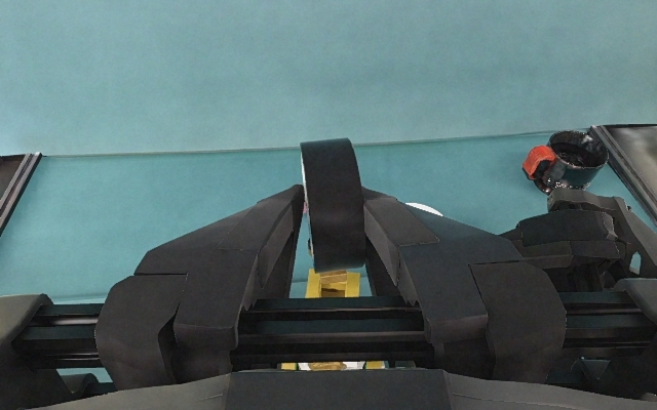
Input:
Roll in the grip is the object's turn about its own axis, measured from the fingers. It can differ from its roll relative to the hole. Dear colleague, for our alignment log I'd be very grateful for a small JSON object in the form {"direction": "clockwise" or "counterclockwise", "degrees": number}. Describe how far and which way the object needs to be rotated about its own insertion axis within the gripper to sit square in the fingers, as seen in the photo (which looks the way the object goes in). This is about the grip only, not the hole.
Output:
{"direction": "clockwise", "degrees": 7}
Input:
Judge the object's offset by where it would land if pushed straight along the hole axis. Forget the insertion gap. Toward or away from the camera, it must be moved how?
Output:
Toward the camera
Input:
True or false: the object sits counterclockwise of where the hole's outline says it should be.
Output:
True.
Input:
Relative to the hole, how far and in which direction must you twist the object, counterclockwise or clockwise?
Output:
Twist it 13° clockwise.
